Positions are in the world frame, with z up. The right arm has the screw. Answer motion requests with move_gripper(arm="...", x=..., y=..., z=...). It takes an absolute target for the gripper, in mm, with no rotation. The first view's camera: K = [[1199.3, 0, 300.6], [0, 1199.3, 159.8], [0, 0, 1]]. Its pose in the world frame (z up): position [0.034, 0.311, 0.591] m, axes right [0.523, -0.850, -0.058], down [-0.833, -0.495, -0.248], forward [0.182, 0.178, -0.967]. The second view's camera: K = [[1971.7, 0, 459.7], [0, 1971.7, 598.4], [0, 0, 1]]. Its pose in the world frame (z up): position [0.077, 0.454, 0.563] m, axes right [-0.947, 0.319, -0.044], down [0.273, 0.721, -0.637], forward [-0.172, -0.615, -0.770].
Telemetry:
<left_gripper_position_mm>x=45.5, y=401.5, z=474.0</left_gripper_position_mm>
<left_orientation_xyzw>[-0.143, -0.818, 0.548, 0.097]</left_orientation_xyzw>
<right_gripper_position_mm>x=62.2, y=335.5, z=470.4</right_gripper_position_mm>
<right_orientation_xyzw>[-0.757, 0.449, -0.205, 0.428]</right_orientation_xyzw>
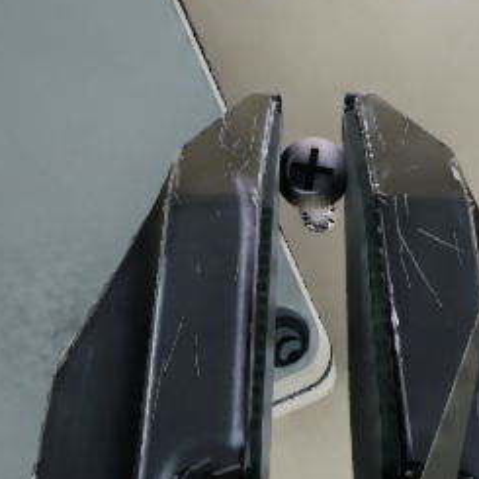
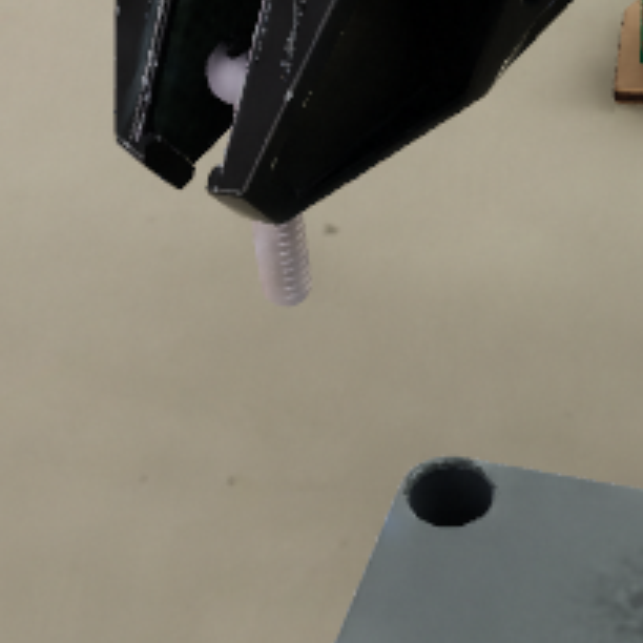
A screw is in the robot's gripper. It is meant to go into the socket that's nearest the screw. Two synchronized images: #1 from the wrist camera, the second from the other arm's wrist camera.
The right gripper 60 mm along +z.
move_gripper(arm="right", x=62.2, y=335.5, z=530.4)
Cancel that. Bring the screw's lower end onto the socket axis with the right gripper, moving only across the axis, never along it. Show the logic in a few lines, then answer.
Now at x=62.2, y=335.5, z=470.4
Move by x=-12.7, y=0.1, z=0.0
x: 62.2 - 12.7 = 49.5
y: 335.5 + 0.1 = 335.6
z: 470.4 + 0.0 = 470.4
So: move_gripper(arm="right", x=49.5, y=335.6, z=470.4)
